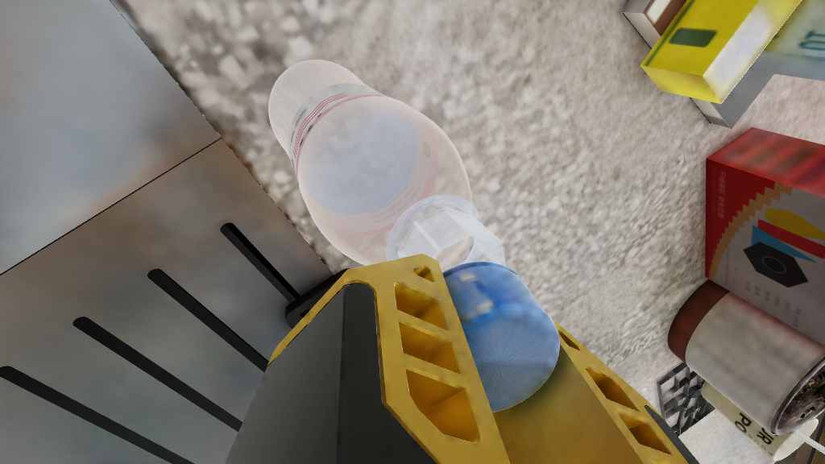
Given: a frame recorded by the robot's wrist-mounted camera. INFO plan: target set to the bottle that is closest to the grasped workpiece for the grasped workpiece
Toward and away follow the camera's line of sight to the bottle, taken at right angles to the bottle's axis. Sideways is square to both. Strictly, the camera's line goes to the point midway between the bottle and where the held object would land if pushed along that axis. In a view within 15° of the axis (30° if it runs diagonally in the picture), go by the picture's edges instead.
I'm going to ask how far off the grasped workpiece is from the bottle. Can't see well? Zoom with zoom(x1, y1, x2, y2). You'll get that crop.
zoom(360, 170, 600, 410)
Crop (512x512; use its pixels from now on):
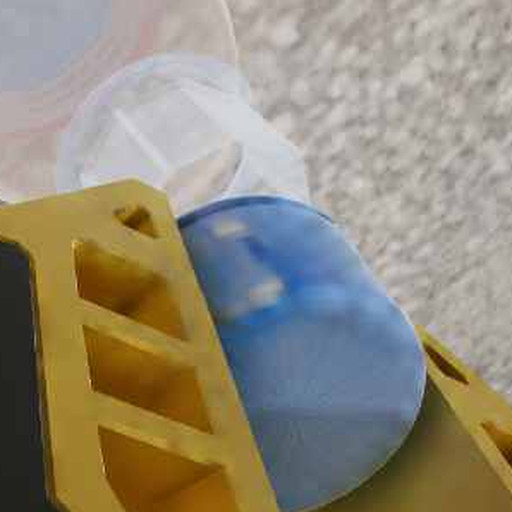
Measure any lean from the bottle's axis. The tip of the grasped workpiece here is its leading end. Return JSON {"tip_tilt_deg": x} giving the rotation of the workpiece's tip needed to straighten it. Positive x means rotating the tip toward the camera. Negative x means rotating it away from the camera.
{"tip_tilt_deg": 10}
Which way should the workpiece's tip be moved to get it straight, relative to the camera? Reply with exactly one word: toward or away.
toward
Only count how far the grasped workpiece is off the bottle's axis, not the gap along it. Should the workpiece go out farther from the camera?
No
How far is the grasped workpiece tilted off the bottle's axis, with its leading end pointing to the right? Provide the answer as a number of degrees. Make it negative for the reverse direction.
+6
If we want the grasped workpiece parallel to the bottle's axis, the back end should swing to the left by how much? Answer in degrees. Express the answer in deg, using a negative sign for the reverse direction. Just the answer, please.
-6
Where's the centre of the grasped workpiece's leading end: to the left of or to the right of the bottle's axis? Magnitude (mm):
5.6 mm left
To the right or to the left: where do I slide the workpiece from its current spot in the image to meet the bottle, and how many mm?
To the right, 5.6 mm
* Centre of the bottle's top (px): (223, 226)
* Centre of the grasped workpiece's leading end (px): (234, 309)
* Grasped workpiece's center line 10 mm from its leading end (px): (263, 360)
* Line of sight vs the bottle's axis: 45°
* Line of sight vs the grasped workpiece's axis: 40°
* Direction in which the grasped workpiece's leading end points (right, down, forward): [-0.19, -0.41, 0.89]
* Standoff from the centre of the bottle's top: 7.6 mm
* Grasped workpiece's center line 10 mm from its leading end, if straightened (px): (278, 363)
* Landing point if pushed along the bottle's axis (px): (205, 272)
